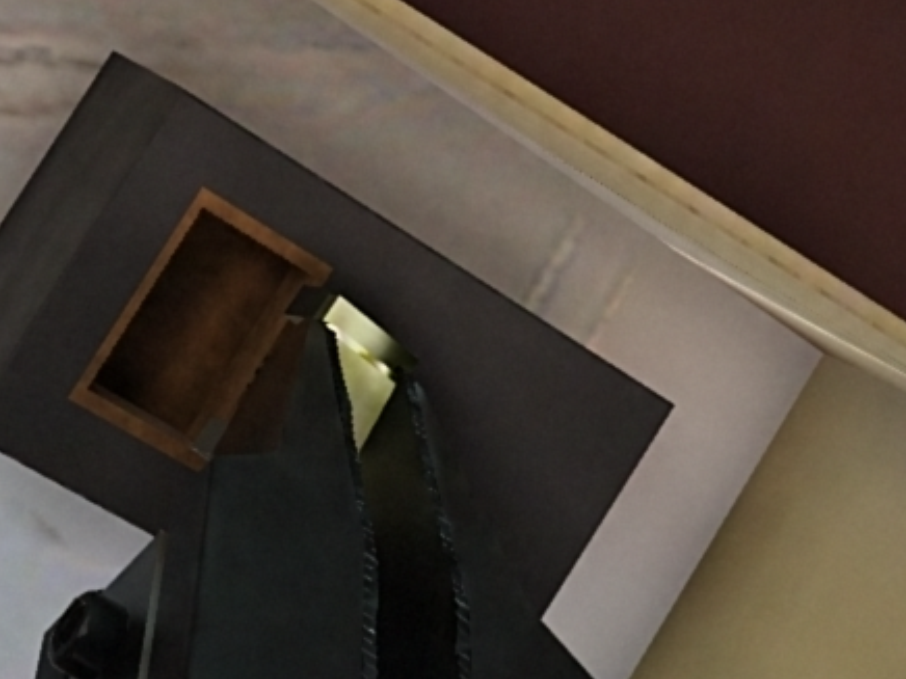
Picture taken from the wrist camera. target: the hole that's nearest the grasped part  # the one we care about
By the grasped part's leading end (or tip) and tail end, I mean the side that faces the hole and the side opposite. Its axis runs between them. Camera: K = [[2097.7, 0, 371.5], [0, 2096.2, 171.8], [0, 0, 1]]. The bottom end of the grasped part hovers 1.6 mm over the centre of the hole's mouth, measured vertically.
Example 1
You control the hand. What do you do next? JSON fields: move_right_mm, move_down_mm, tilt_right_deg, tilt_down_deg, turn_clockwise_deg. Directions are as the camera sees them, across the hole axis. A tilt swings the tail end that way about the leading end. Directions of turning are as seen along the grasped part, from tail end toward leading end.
{"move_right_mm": -6.7, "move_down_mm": -5.9, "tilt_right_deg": -7, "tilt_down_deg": 9, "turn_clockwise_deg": -7}
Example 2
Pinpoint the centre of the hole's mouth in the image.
[202, 332]
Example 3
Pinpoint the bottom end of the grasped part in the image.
[285, 399]
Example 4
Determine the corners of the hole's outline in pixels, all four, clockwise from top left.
[202, 207], [315, 277], [202, 454], [86, 389]
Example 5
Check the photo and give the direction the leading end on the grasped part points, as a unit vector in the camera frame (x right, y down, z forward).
[-0.42, 0.00, 0.91]
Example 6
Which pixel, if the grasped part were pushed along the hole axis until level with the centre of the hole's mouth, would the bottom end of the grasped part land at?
[280, 394]
